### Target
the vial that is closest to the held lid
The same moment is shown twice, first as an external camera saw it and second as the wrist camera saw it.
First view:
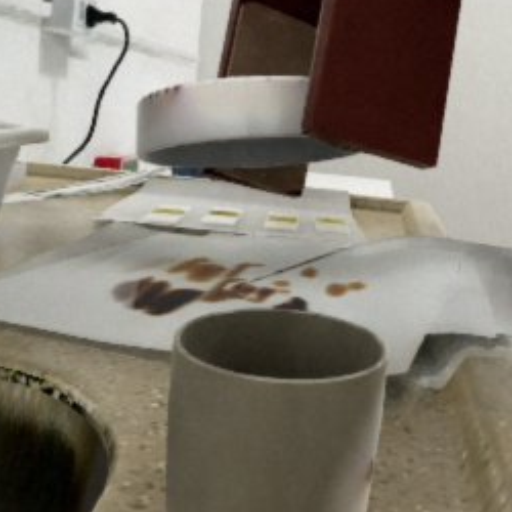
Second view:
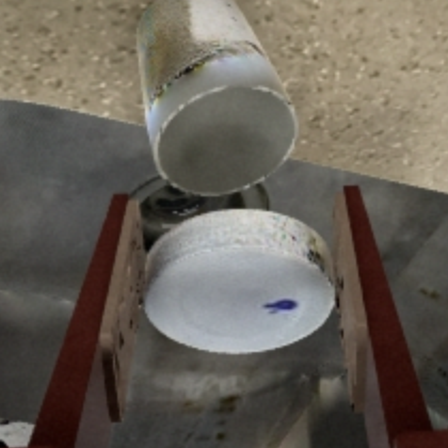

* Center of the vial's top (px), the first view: (282, 338)
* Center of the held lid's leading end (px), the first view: (257, 154)
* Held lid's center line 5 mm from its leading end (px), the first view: (255, 127)
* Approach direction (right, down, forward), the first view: [-0.10, 1.00, 0.02]
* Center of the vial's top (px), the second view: (228, 143)
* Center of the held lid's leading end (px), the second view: (239, 266)
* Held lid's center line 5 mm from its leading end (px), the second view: (239, 285)
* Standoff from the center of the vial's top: 33.0 mm
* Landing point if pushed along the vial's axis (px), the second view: (209, 164)
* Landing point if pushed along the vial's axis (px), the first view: (240, 331)

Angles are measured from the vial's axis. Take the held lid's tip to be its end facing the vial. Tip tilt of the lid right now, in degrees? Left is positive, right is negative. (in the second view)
-14°

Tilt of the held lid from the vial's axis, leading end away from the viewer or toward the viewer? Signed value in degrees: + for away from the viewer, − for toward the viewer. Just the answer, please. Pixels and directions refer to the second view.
-1

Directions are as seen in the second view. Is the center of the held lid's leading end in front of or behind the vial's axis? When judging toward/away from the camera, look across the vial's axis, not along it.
Behind

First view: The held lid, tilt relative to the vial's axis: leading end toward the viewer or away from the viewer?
Toward

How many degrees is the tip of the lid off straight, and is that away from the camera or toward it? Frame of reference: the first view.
12°, toward the camera
